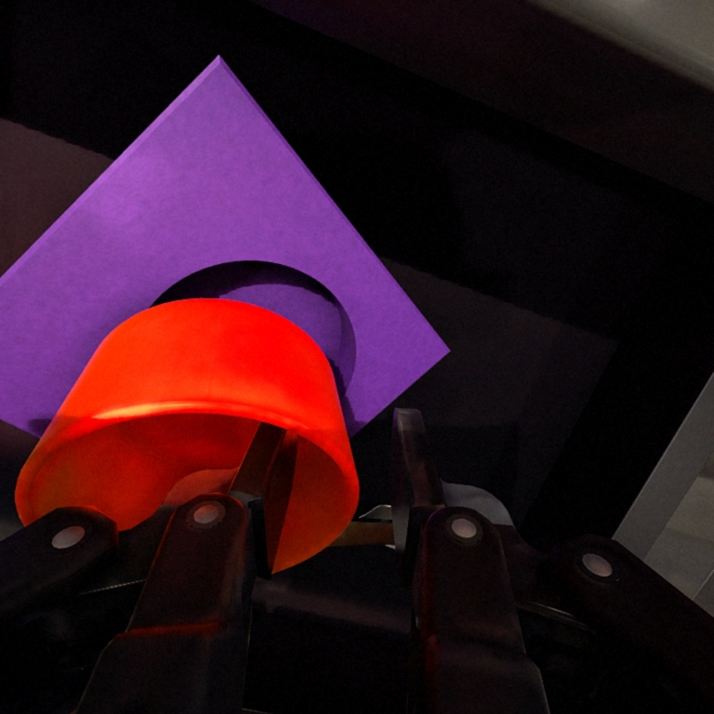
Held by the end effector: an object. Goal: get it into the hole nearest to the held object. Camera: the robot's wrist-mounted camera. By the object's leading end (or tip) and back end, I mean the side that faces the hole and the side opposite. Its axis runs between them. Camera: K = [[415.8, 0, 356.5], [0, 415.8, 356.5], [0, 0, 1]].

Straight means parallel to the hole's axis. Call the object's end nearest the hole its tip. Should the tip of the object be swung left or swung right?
It should be swung left.
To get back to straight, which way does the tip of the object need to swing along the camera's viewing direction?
Away from the camera
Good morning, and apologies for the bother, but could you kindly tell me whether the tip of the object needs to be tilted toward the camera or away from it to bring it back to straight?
Away
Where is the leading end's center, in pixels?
(221,391)
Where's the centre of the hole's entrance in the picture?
(253,368)
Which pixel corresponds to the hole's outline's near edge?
(238,260)
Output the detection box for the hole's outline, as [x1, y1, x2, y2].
[130, 260, 355, 453]
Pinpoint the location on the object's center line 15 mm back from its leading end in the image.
(214,438)
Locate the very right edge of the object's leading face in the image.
(332,385)
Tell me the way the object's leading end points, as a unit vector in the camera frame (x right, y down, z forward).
[-0.15, -0.63, 0.76]
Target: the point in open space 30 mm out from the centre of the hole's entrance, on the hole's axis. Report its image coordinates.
(268,436)
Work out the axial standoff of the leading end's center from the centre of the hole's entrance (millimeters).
9
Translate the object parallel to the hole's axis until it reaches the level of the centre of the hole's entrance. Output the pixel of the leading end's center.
(219,374)
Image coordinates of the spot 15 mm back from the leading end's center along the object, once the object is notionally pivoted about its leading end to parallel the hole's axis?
(224,428)
